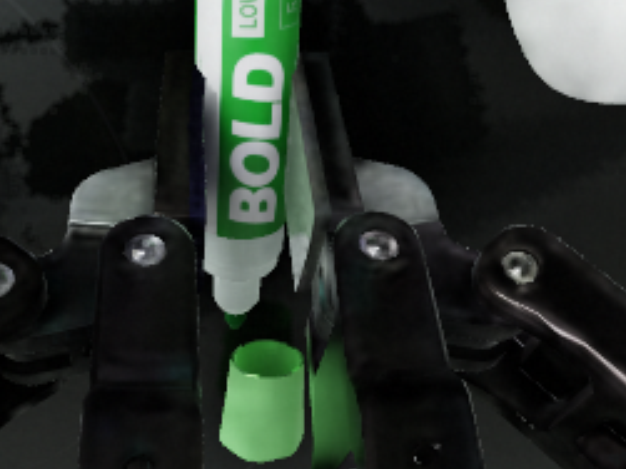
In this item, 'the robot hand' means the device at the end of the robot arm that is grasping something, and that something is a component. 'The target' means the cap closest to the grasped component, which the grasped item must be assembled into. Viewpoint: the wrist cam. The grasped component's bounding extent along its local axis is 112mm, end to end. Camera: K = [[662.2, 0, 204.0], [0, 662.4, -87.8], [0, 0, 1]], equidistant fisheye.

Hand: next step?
Swing the component's tail end 10° farther from the camera, pivoting on its leading end. Move the component 7.2 mm right and 3.9 mm closer to the camera. Then push it straight in.
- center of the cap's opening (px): (267, 358)
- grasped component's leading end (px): (234, 327)
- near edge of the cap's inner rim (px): (267, 377)
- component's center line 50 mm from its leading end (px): (244, 121)
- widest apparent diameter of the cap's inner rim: 66 px
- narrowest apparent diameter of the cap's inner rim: 35 px
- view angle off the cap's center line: 55°
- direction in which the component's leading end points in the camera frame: [-0.02, 0.99, 0.11]

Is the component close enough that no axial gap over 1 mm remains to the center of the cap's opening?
no
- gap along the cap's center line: 5.5 mm
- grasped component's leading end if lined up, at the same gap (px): (268, 338)
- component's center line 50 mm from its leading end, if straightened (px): (241, 106)
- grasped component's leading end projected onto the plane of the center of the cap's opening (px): (233, 347)
